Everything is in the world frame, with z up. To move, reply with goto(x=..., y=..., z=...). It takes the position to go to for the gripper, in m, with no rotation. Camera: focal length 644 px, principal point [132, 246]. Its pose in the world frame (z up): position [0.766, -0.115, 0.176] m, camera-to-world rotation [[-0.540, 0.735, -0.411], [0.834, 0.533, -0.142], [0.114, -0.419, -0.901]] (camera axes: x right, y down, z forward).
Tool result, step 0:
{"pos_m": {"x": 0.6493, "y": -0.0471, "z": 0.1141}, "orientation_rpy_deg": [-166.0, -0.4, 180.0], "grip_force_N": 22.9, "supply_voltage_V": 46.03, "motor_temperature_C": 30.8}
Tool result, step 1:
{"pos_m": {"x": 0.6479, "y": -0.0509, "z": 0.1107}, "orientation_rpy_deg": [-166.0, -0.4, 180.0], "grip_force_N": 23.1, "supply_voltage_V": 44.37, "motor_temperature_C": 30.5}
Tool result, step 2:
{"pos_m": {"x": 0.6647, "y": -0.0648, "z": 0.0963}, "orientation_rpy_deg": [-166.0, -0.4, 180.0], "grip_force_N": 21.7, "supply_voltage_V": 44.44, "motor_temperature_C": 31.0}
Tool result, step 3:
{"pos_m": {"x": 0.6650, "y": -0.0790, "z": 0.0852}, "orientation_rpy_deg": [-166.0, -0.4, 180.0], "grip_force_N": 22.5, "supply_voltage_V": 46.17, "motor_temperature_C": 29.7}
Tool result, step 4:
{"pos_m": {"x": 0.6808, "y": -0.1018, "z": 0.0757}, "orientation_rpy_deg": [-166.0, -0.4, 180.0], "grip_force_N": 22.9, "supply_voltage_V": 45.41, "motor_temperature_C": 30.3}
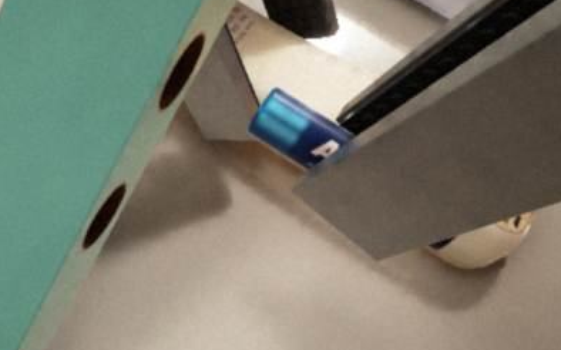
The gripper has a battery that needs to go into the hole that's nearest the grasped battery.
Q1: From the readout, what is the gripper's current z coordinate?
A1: 0.0757
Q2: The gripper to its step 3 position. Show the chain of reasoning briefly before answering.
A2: Now at {"x": 0.6808, "y": -0.1018, "z": 0.0757}
Move by {"x": -0.0158, "y": 0.0228, "z": 0.0095}
x: 0.6808 - 0.0158 = 0.6650
y: -0.1018 + 0.0228 = -0.0790
z: 0.0757 + 0.0095 = 0.0852
Final answer: goto(x=0.6650, y=-0.0790, z=0.0852)
